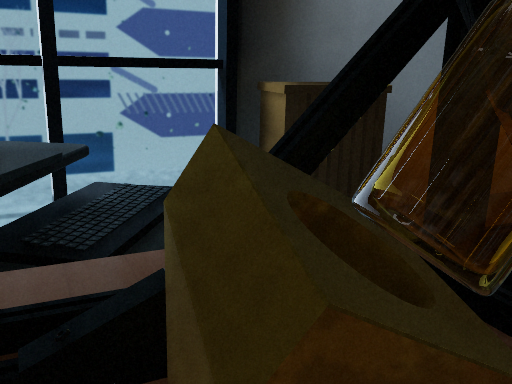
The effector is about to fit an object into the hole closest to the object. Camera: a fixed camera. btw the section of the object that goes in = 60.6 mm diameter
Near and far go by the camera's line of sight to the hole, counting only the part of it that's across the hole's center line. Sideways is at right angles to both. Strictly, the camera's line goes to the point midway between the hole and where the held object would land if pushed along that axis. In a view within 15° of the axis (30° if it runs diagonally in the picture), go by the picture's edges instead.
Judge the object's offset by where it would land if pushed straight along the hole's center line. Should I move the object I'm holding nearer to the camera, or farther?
I should move it nearer.

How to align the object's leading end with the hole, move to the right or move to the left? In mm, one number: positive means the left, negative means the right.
15.5

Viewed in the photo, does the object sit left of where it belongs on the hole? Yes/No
No

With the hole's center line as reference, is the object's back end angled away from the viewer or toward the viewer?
Away

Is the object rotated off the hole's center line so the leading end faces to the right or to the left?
Right
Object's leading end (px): [413, 250]
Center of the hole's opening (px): [360, 244]
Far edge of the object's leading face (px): [411, 250]
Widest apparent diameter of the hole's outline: 186 px
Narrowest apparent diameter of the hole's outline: 40 px
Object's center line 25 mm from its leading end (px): [454, 195]
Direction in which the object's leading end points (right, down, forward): [-0.57, 0.82, 0.06]
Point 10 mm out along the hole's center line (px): [378, 222]
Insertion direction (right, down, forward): [-0.55, 0.79, 0.26]
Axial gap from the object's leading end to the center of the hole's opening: 6.3 mm
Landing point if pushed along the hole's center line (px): [403, 262]
